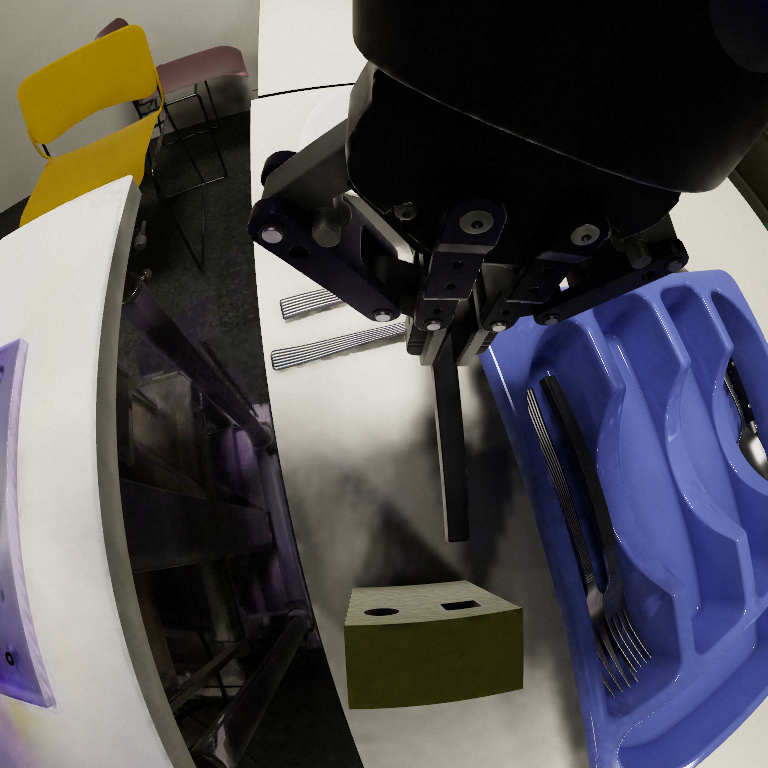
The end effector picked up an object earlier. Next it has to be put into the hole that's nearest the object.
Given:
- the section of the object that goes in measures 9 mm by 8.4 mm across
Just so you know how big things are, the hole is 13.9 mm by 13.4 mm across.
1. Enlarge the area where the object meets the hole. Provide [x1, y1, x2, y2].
[380, 460, 560, 640]
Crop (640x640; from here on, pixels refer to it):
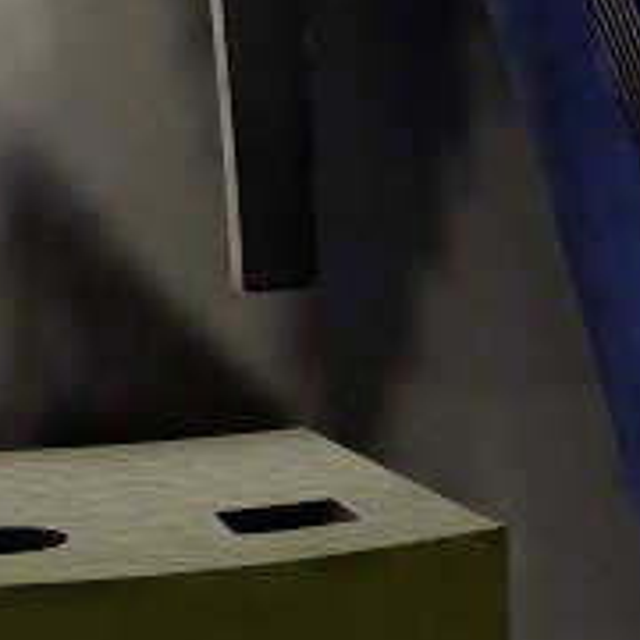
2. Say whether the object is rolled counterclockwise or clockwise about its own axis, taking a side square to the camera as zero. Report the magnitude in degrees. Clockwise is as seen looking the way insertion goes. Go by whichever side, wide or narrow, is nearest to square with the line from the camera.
11° counterclockwise
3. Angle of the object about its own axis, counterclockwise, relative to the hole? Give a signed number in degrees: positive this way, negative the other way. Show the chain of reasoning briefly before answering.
Across its leading end, its midline runs from x=237, y=292 to x=311, y=285
Matched to the hole, that would run from x=238, y=292 to x=310, y=285
So it's rolled about 2° clockwise
Answer: -2
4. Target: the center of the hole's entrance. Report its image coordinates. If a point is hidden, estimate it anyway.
x=286, y=516
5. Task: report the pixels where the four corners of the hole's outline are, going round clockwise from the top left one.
x=212, y=512, x=331, y=498, x=365, y=520, x=236, y=536
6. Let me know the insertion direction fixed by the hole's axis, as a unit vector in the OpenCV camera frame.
[0.04, 0.93, -0.36]
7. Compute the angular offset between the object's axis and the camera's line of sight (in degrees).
86
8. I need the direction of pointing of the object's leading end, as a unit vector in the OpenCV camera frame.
[0.04, 0.94, -0.34]
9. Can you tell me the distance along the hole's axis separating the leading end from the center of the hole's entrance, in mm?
25.9
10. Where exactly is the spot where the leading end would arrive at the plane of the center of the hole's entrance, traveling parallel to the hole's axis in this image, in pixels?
x=285, y=507
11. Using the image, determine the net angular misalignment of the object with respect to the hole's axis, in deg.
1
